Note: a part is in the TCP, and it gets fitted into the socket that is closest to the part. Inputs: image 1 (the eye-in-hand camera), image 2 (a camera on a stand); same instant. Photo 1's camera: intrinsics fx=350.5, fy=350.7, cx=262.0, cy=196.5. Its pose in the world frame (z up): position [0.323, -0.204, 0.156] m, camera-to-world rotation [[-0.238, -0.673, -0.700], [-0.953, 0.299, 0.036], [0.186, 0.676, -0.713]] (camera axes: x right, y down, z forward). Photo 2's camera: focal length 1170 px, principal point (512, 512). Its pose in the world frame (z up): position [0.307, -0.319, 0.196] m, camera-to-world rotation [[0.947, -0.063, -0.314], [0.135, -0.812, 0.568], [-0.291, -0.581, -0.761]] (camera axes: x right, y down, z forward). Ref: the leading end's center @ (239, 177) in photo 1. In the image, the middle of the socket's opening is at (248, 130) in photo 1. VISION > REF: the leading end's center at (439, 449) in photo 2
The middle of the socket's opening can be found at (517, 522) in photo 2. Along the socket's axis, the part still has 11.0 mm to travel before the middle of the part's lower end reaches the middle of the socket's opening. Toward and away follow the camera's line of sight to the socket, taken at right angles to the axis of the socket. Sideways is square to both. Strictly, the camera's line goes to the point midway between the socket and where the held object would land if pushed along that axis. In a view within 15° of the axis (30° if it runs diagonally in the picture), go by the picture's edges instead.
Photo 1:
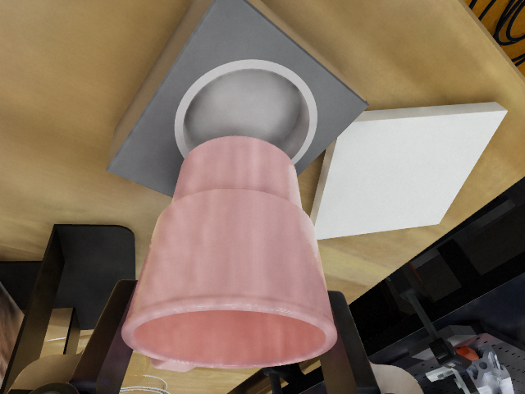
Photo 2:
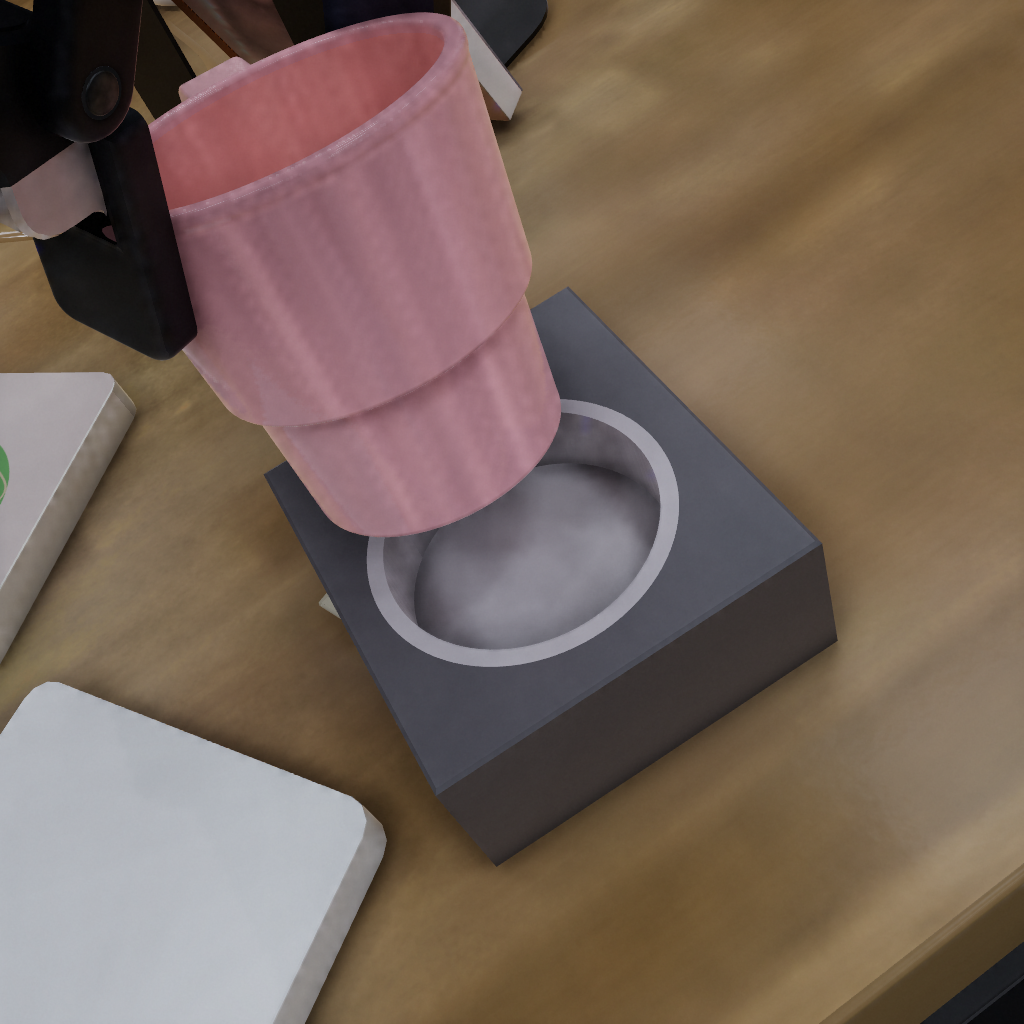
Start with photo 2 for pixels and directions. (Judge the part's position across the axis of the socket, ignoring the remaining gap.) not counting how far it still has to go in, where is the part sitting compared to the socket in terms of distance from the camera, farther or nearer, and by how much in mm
farther, 14.4 mm

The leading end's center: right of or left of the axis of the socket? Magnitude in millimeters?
6.3 mm left

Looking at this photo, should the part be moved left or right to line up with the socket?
It should be moved right.

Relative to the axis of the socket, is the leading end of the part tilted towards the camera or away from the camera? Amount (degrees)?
13° towards

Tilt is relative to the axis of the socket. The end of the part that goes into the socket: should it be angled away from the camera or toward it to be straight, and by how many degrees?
Away from the camera, 13°
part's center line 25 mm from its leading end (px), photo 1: (236, 228)
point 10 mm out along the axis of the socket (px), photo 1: (252, 144)
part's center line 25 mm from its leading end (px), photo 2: (382, 336)
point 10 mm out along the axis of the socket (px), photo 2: (501, 489)
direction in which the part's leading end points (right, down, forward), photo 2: [0.35, 0.73, 0.59]
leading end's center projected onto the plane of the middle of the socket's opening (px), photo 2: (459, 486)
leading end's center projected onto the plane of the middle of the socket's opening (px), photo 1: (235, 161)
